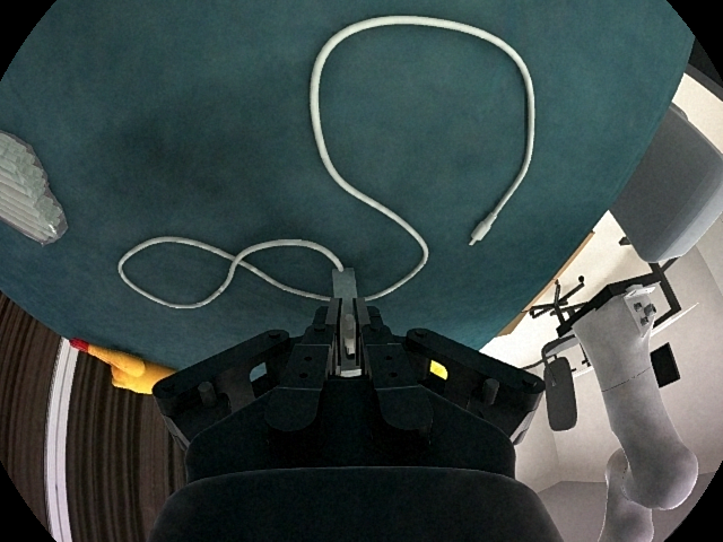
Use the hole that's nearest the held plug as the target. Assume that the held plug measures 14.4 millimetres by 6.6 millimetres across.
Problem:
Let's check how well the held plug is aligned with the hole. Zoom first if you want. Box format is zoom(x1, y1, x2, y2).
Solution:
zoom(280, 270, 400, 390)
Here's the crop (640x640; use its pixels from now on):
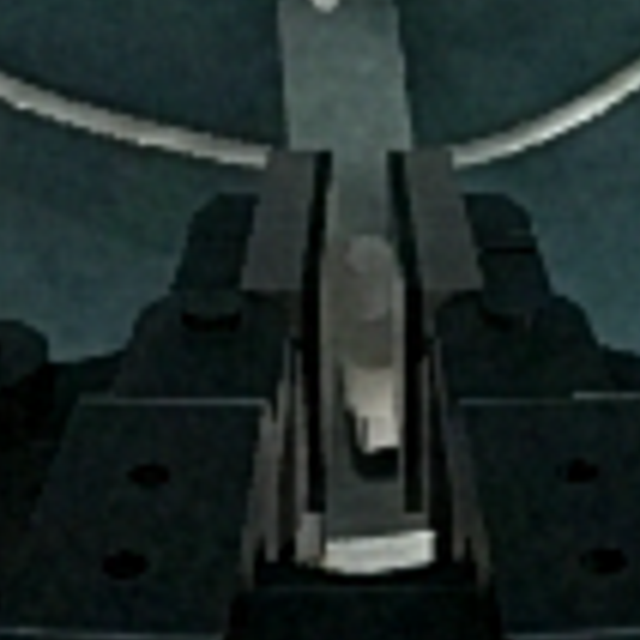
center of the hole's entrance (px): [383, 409]
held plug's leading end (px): [369, 399]
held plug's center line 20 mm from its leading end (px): [368, 328]
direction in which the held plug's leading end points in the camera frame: [-0.04, 0.59, 0.81]
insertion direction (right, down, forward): [-0.02, 0.56, 0.83]
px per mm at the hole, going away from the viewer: 8.1
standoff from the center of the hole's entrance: 3.7 mm
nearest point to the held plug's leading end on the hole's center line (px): [382, 399]
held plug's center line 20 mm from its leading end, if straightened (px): [364, 334]
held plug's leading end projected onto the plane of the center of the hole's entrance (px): [369, 409]
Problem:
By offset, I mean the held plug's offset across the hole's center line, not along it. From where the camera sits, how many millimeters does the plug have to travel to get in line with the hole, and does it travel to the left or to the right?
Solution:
1.5 mm, to the right
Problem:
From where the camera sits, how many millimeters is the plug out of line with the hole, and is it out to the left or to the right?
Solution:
1.5 mm, to the left
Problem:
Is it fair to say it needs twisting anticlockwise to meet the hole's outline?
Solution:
No
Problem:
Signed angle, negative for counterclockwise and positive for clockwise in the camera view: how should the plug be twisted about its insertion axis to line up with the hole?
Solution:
8°
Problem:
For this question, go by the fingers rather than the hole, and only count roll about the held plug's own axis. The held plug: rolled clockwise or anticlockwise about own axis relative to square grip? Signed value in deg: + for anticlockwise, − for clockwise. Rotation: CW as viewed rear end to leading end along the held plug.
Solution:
13
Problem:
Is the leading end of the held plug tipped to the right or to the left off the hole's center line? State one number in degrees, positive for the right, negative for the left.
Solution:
-1
